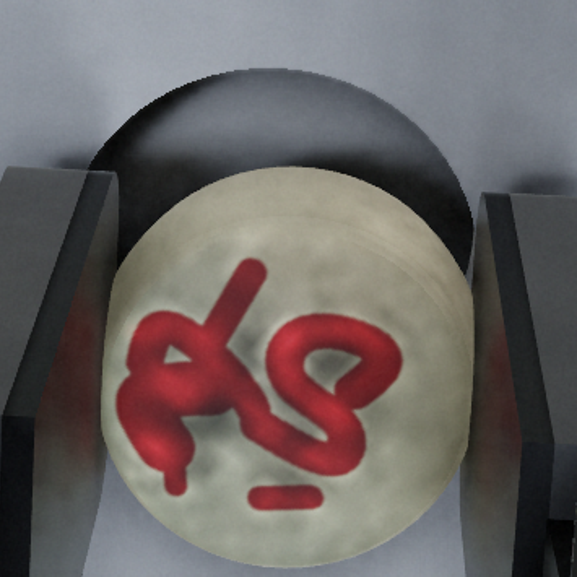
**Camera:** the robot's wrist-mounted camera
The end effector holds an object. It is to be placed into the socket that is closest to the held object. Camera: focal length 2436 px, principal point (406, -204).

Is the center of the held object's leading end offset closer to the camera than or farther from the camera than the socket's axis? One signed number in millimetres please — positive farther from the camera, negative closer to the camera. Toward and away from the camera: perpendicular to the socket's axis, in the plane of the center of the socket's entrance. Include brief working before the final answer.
Leading end at (291, 328), socket at (270, 264)
Gap along the axis ≈ 0.2 mm
Pushed straight in, it lands at (291, 327)
Its miss has a component of 60.6 px farther from the camera
Scale that way ≈ 14.02 px/mm
Offset = 60.6 / 14.02 = 4.3 mm
=> +4.3
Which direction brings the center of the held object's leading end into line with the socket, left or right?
left
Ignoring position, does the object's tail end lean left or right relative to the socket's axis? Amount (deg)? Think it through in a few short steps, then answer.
Leading end at (291, 328)
10 mm back along its center line: (287, 397)
If it were straight, that would be at (286, 399)
The difference has a component of 0.4 px right
At about 16.08 px/mm, that's 0.4 / 16.08 = 0.0 mm
Its tail end leans asin(0.0 / 10) = 0° that way
=> 0°
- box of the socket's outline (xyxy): [63, 68, 477, 453]
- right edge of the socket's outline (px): (476, 280)
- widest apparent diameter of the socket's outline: 415 px
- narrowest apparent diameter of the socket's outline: 383 px
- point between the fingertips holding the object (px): (288, 370)
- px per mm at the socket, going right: 15.2
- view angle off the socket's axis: 24°
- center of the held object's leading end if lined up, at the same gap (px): (270, 266)
